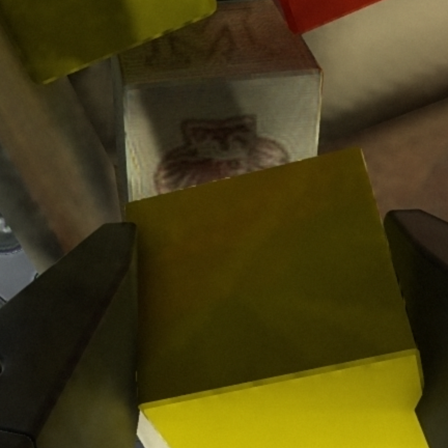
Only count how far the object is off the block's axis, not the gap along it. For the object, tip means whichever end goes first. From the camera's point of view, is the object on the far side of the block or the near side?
The near side

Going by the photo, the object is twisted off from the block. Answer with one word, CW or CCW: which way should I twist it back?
CW

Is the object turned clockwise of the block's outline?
No.

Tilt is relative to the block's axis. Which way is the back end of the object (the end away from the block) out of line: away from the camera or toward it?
Away from the camera

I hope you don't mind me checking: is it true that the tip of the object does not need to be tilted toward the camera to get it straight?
Yes

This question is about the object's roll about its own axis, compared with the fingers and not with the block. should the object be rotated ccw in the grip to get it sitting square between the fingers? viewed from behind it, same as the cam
no

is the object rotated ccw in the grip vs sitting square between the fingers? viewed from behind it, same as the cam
yes

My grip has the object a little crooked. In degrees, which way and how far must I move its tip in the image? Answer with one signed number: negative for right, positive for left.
7°

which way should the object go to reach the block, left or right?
left

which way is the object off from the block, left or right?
right

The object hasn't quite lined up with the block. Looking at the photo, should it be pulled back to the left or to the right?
It should be pulled back to the left.
